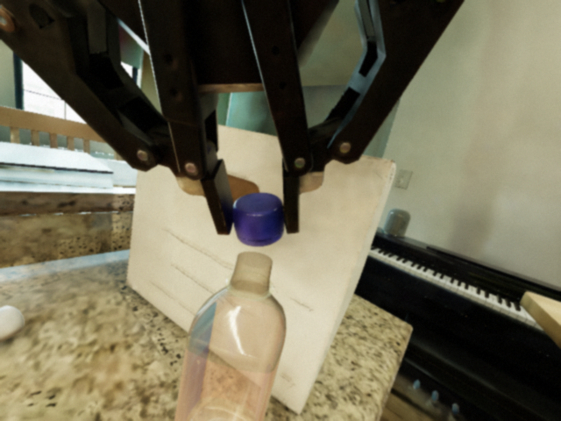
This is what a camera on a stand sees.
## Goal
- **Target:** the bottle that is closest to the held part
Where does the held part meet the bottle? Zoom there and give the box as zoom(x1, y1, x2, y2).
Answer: zoom(210, 180, 320, 290)
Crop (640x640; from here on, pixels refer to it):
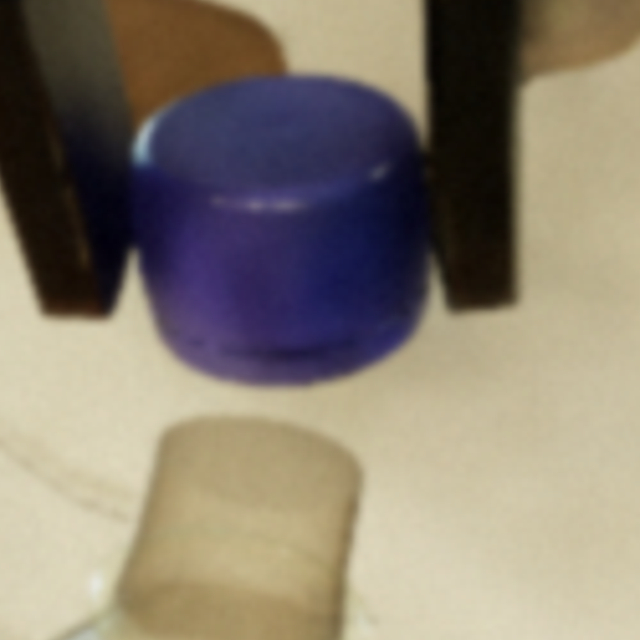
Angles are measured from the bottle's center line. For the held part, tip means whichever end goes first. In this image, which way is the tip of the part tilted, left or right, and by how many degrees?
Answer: Right, 14.4 degrees
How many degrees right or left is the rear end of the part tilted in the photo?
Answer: 14.4° left.
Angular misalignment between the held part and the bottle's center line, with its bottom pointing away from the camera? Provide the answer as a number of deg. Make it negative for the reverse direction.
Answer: +17.1
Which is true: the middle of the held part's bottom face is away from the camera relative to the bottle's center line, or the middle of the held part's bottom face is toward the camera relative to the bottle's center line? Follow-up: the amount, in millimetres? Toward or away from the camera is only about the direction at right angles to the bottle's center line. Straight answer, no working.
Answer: Away, 0.1 mm
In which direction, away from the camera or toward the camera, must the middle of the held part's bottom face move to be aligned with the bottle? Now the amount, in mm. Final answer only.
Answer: Toward, 0.1 mm
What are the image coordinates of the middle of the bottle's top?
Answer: (262, 458)
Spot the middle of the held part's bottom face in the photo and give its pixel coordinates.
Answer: (293, 304)
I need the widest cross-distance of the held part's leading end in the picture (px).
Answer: 278 px
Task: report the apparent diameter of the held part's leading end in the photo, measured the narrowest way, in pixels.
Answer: 159 px
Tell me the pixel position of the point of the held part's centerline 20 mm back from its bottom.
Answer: (276, 142)
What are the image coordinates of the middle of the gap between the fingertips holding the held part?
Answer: (281, 262)
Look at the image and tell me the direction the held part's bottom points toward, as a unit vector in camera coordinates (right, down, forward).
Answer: [0.04, 0.87, 0.50]
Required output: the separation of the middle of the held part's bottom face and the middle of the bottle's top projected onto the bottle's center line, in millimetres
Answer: 18.4 mm
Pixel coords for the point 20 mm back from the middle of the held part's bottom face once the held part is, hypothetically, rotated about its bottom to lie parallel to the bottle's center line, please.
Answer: (330, 128)
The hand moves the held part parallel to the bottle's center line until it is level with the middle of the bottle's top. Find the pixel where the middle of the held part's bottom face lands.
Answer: (261, 457)
